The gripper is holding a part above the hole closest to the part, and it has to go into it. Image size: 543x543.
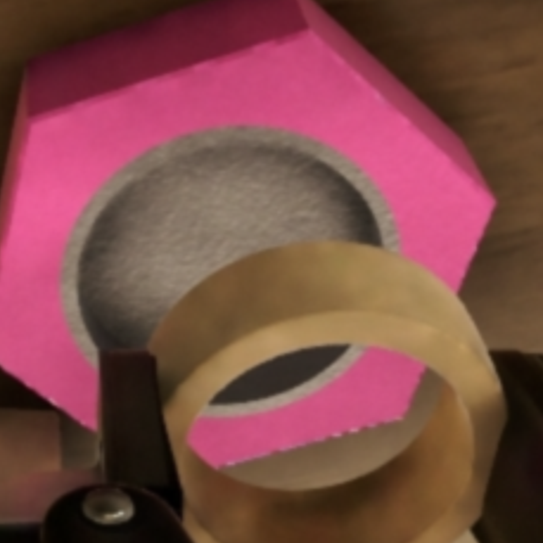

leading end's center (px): (307, 385)
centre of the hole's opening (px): (230, 281)
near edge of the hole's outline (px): (195, 148)
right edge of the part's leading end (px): (478, 345)
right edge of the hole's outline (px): (382, 242)
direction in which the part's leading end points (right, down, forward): [-0.01, -0.59, 0.81]
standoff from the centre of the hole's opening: 32.5 mm
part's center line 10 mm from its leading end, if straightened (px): (321, 436)
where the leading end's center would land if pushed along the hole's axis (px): (268, 247)
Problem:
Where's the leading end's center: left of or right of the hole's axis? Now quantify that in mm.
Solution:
right, 6.3 mm
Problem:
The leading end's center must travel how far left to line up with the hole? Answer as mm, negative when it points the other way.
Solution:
6.3
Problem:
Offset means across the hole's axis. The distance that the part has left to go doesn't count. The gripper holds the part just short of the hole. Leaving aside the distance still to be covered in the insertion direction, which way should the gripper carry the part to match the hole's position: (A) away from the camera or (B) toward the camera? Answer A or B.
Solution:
A
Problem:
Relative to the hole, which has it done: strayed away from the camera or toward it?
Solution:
toward
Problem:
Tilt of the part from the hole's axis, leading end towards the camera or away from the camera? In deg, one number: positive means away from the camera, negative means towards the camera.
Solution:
-0.4
